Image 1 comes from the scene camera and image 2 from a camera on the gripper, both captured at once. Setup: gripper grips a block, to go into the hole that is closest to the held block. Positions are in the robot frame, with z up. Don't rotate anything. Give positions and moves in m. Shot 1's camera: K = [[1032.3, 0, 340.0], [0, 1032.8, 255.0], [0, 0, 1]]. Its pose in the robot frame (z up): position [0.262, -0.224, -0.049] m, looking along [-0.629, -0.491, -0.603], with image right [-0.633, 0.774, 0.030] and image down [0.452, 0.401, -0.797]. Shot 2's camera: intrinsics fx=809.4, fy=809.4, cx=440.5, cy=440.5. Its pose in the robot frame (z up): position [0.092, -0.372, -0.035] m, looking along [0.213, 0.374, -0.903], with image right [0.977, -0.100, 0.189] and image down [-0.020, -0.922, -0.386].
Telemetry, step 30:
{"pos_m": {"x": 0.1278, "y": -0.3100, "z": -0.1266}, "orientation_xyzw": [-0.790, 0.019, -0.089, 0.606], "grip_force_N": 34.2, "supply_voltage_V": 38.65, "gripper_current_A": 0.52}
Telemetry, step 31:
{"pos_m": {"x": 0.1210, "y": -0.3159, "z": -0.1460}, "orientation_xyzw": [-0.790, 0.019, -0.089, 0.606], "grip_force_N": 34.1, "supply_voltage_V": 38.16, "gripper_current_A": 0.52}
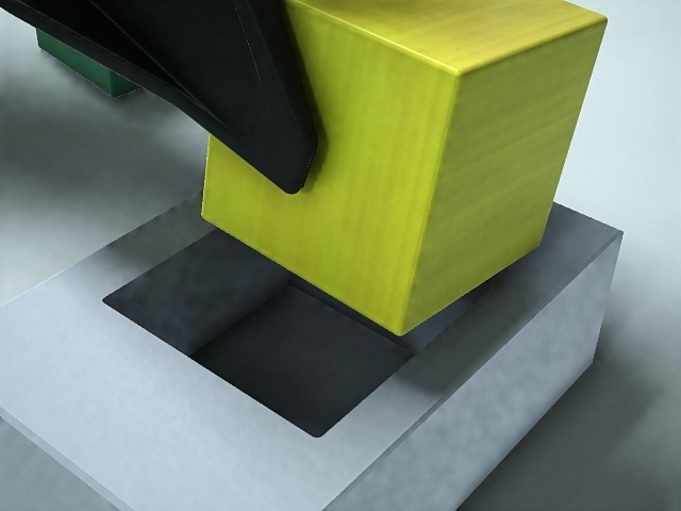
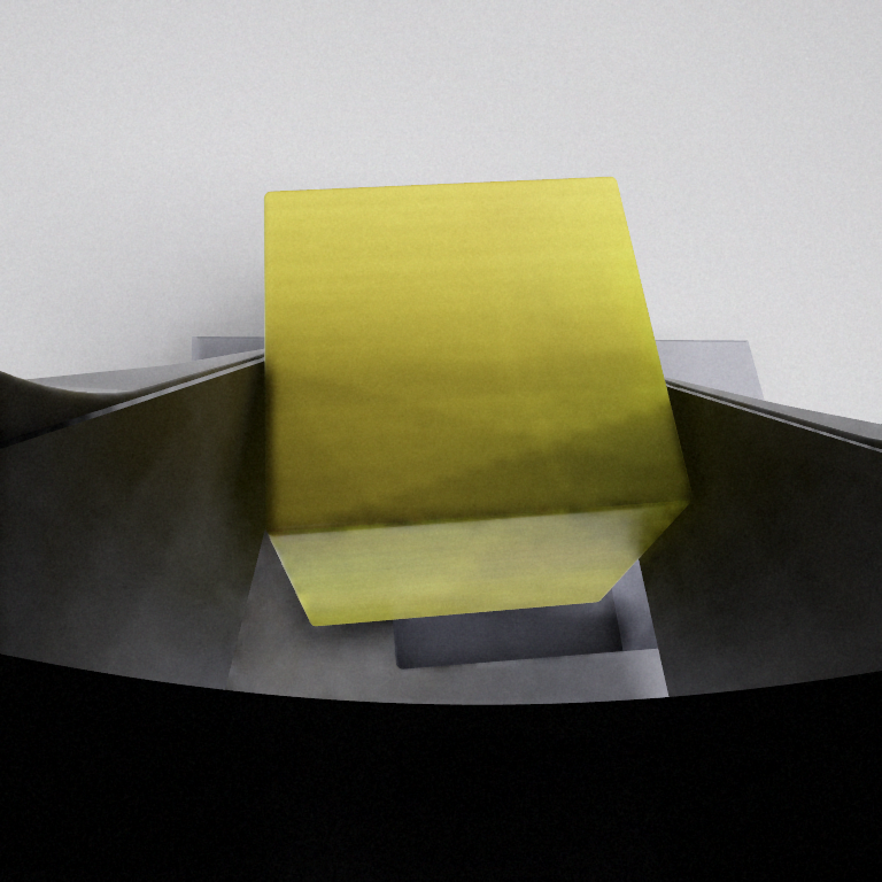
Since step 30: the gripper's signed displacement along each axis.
{"x": -0.0068, "y": -0.0059, "z": -0.0194}
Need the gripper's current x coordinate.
0.1210
